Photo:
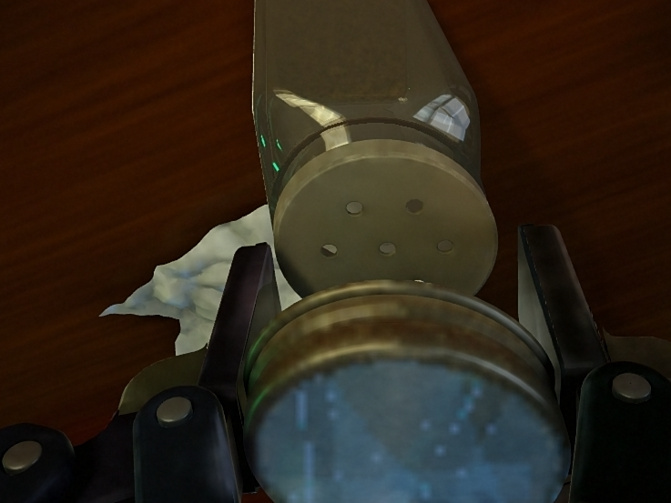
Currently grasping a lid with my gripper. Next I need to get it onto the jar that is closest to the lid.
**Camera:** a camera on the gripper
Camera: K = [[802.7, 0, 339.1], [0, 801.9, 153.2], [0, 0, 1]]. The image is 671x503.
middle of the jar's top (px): (388, 248)
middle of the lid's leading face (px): (400, 395)
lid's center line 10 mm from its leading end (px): (403, 454)
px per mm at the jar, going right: 5.5
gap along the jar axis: 34 mm
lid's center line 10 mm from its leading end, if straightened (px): (410, 452)
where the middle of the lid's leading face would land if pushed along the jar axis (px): (377, 248)
